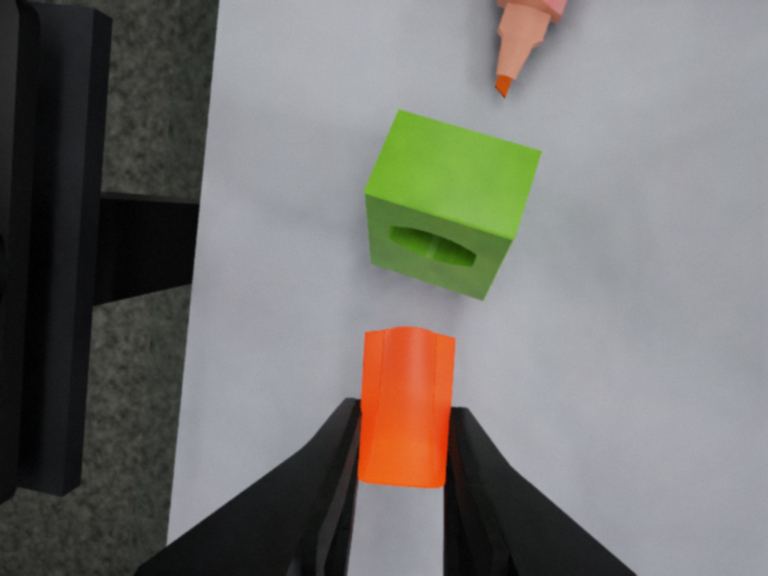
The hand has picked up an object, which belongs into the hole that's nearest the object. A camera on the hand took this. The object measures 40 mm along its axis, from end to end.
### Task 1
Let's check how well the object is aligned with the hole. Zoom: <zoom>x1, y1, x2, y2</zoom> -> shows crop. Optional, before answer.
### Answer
<zoom>270, 120, 640, 490</zoom>
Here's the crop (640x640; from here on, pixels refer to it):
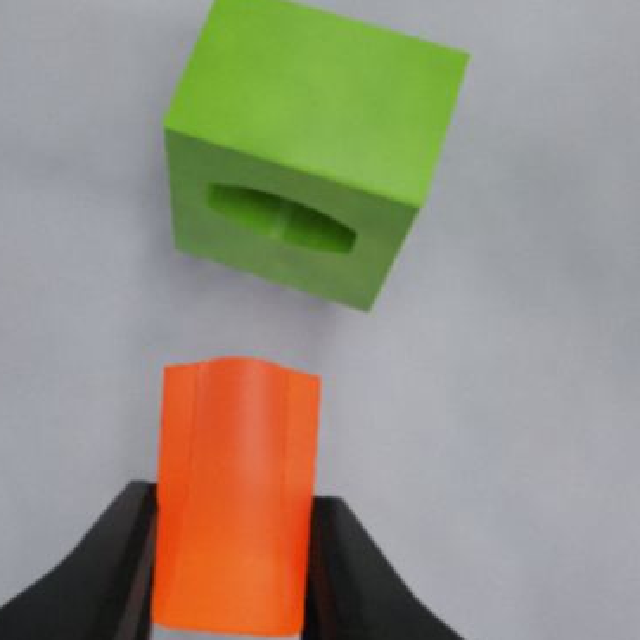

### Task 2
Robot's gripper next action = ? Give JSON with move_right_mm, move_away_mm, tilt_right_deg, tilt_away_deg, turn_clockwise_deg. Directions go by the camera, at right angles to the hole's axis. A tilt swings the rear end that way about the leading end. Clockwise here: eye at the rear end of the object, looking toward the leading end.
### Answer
{"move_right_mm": -2.1, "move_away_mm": 3.0, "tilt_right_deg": -16, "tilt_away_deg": -15, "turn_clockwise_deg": 0}

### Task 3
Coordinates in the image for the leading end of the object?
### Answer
(243, 357)

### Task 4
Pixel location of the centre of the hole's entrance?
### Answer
(279, 219)

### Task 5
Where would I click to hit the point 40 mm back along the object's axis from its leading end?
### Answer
(226, 621)

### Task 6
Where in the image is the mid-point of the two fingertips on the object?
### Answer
(233, 516)

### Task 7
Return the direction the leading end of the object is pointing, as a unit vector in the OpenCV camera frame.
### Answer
[0.07, -1.00, 0.07]

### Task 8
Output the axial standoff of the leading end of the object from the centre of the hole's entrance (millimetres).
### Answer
25.4 mm

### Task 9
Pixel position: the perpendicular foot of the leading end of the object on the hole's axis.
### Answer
(229, 357)

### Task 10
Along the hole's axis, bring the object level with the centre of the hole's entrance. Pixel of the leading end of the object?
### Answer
(294, 216)

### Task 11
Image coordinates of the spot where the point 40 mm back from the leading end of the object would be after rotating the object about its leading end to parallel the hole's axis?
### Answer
(152, 613)

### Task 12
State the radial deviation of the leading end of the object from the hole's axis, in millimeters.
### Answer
3.6 mm
